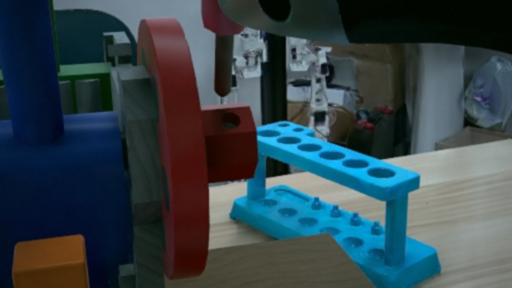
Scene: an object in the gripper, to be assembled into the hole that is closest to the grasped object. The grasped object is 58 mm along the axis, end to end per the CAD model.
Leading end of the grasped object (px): (222, 93)
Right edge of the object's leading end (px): (230, 94)
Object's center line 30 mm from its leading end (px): (225, 20)
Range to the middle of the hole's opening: 20.3 cm
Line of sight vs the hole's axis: 38 degrees
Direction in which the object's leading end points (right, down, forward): [-0.06, 0.57, 0.82]
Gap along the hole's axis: 1.3 mm
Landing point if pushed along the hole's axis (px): (222, 95)
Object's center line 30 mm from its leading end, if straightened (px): (234, 20)
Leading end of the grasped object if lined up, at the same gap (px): (230, 117)
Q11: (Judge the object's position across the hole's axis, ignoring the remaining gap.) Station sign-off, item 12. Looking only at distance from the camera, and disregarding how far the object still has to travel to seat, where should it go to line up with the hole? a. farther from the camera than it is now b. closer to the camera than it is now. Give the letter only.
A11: b
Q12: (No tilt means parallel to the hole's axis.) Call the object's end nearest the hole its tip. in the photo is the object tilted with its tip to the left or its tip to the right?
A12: right
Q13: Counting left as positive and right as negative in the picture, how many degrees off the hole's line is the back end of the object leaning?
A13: 4°
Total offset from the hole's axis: 9.3 mm
